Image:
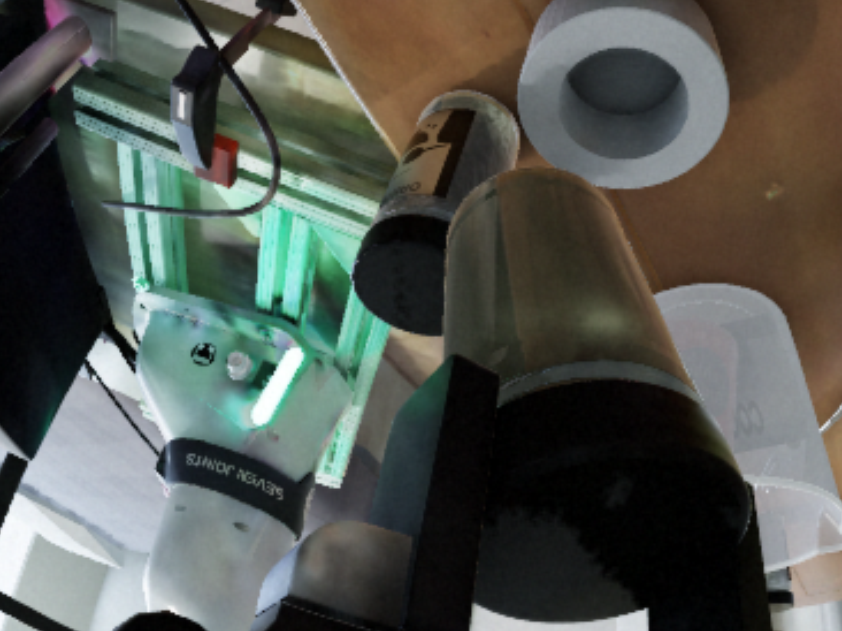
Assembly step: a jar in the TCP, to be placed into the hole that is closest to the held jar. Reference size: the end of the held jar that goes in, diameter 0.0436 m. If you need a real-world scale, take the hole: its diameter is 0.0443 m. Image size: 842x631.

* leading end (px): [533, 244]
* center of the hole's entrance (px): [623, 106]
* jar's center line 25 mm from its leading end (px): [544, 299]
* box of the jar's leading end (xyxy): [448, 164, 617, 313]
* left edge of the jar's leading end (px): [447, 244]
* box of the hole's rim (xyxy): [557, 47, 689, 159]
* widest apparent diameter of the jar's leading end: 170 px
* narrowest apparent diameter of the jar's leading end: 149 px
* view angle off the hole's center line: 31°
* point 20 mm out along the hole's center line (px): [622, 139]
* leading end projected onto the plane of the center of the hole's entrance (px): [557, 102]
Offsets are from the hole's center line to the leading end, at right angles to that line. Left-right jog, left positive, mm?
-22 mm
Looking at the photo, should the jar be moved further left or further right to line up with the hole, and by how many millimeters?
Further right, 22 mm
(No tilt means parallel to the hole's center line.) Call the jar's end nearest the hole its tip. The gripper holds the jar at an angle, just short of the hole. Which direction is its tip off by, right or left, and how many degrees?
Left, 11 degrees
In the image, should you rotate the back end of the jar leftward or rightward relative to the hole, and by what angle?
Leftward, 11°
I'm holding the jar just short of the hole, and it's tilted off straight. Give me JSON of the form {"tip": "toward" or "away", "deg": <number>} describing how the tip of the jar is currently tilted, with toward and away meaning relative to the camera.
{"tip": "away", "deg": 16}
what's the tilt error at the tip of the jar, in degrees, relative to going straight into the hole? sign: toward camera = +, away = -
-16°
